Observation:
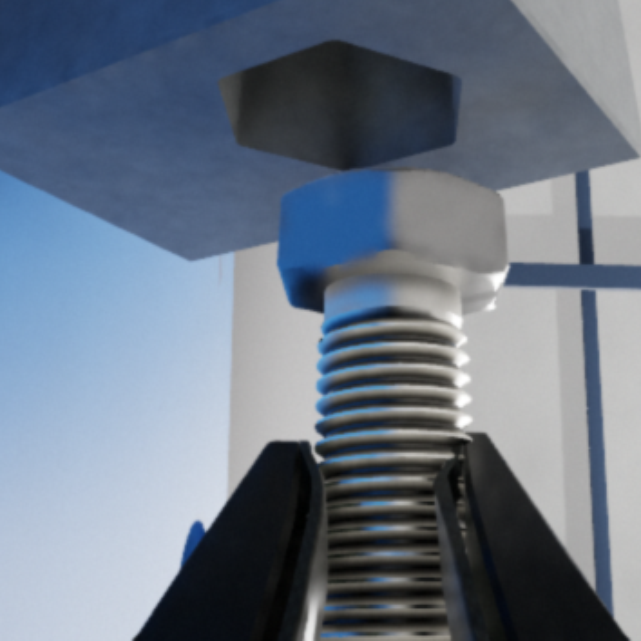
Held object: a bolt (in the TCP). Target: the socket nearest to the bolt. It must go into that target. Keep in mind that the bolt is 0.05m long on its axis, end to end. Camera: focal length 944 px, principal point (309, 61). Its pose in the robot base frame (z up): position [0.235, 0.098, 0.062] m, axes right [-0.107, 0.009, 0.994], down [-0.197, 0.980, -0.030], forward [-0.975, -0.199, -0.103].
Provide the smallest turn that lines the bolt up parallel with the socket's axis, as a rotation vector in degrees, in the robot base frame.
[0, 0, -1]
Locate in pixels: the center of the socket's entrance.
(342, 113)
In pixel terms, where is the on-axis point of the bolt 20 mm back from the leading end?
(393, 389)
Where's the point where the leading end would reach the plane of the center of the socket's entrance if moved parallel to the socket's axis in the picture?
(389, 121)
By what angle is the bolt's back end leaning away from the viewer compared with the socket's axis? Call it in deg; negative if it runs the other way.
1.5
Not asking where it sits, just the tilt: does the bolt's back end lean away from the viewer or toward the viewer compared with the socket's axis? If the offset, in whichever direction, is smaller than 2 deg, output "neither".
neither
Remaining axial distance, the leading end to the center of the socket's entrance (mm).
11.0 mm
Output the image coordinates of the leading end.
(391, 206)
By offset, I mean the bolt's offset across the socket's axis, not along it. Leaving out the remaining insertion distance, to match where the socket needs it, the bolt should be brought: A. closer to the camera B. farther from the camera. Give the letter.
A
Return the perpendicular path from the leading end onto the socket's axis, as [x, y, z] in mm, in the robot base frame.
[2.0, -0.8, -5.5]
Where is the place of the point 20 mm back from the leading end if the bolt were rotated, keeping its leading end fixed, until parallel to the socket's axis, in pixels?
(394, 388)
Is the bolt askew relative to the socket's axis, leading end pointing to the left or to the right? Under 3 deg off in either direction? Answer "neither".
neither
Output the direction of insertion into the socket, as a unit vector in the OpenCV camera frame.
[0.03, -0.84, 0.54]
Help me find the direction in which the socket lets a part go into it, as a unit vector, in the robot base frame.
[-0.36, -0.93, 0.00]
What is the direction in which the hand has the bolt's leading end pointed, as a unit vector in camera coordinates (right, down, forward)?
[0.03, -0.86, 0.51]
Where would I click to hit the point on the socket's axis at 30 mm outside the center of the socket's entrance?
(338, 372)
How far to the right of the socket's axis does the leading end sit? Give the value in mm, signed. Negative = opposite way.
5.6
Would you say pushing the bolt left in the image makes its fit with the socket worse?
No
